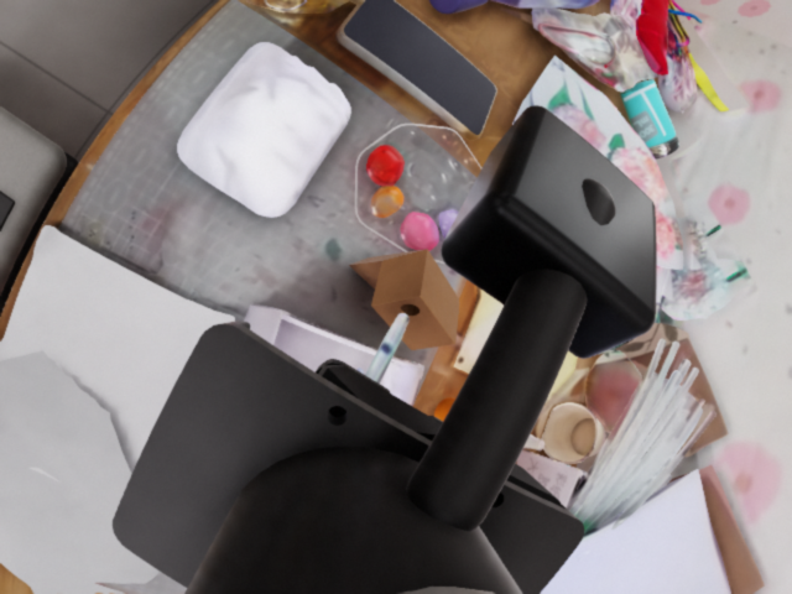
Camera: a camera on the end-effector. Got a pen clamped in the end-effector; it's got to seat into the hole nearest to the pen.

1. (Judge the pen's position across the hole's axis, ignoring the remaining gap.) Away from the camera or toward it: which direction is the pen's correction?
Away from the camera.
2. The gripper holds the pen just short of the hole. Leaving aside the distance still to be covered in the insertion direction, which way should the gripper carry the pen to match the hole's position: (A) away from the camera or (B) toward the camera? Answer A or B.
A
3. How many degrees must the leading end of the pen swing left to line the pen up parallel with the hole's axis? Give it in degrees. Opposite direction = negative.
+13
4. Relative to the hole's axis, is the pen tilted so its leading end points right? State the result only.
yes
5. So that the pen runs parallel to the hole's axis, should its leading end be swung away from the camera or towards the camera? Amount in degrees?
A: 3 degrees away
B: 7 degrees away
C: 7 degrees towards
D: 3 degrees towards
D
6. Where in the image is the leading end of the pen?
(404, 315)
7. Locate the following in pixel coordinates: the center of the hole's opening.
(409, 310)
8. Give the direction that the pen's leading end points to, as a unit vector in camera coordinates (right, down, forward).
[0.38, -0.69, 0.61]
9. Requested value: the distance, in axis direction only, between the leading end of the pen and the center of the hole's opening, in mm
7.3 mm
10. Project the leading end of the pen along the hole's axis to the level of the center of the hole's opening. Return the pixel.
(406, 304)
